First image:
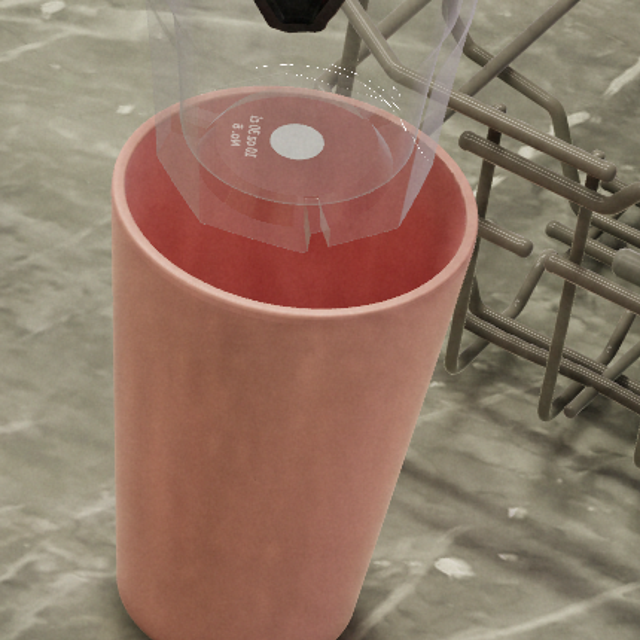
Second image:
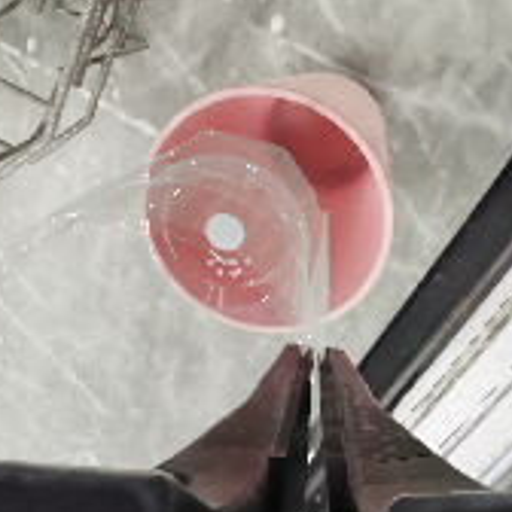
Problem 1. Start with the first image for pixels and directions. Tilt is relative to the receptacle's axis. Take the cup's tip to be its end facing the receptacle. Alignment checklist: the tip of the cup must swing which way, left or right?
left

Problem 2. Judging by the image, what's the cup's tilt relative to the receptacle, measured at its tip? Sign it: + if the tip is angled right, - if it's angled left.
2°

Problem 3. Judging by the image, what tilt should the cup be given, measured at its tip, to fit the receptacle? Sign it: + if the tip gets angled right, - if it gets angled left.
-2°

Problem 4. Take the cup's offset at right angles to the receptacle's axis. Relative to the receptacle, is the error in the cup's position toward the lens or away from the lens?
Away from the lens

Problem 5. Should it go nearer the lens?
Yes

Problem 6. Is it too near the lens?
No

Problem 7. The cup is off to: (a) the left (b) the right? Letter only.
a

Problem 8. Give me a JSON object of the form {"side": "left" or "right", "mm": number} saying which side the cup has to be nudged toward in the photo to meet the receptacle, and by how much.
{"side": "right", "mm": 1.6}

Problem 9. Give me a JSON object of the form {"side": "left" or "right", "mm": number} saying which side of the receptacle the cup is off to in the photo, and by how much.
{"side": "left", "mm": 1.6}

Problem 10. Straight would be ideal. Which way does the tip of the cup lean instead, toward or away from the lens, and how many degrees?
Away from the lens, 3°

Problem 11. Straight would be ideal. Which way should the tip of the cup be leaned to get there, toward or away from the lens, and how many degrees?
Toward the lens, 3°
